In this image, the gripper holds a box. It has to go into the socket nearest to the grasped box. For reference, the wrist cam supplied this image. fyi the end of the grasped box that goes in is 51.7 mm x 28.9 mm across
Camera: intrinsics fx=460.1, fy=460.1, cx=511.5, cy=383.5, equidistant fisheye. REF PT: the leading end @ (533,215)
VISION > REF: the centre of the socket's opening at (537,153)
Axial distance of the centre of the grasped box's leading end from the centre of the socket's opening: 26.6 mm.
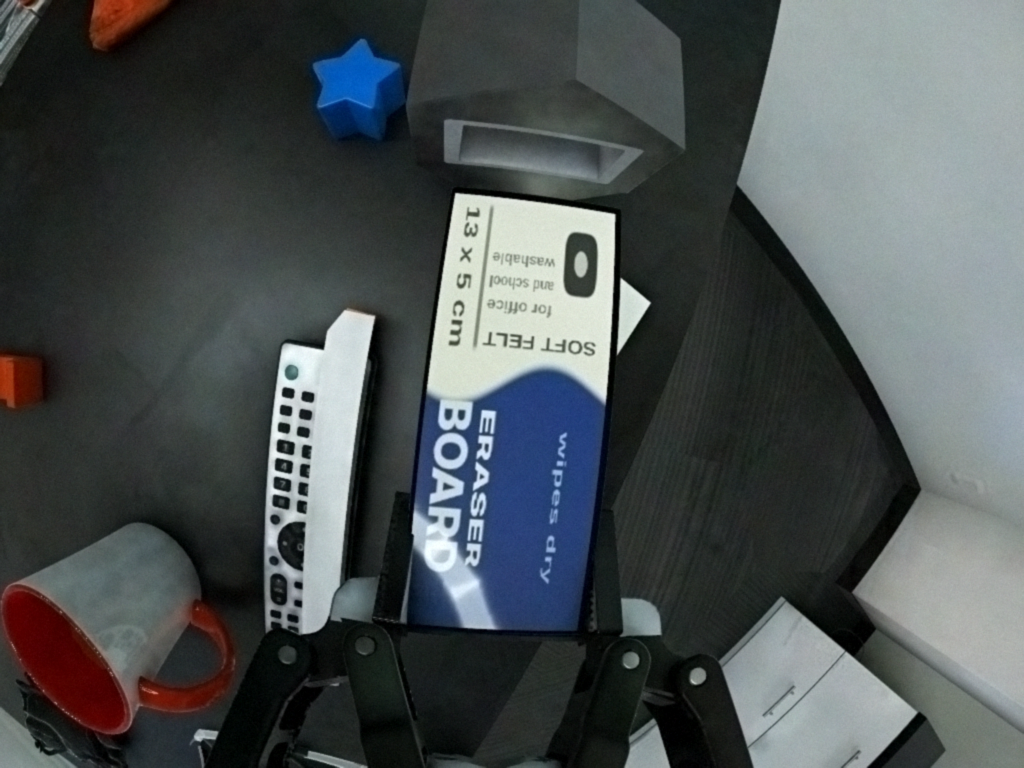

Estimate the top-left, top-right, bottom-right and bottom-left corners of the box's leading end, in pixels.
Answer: (452,183), (623,207), (599,244), (454,225)
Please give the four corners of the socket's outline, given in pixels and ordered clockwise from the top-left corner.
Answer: (461,124), (627,150), (597,179), (458,160)
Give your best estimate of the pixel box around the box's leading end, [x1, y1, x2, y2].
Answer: [452, 183, 623, 244]
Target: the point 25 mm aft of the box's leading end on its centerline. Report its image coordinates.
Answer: (526,286)
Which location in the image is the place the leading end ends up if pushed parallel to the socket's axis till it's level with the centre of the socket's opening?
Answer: (539,142)
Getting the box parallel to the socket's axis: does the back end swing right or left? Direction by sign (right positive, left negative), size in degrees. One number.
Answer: 1
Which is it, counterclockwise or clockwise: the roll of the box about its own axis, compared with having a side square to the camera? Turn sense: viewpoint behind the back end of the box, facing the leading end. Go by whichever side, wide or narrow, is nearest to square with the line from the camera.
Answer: clockwise
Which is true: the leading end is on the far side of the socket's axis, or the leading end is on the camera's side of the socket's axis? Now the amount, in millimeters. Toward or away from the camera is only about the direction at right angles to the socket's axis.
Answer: 10.0 mm to the camera's side
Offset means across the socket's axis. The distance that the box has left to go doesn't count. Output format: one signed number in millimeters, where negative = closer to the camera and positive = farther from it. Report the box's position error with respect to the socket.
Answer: -10.0
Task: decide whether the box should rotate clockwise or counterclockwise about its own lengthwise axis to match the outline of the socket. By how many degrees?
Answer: 4° clockwise
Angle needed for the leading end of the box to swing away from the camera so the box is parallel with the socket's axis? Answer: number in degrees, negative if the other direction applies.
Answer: -12
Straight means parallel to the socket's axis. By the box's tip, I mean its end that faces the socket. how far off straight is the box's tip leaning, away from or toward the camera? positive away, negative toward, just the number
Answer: +12°
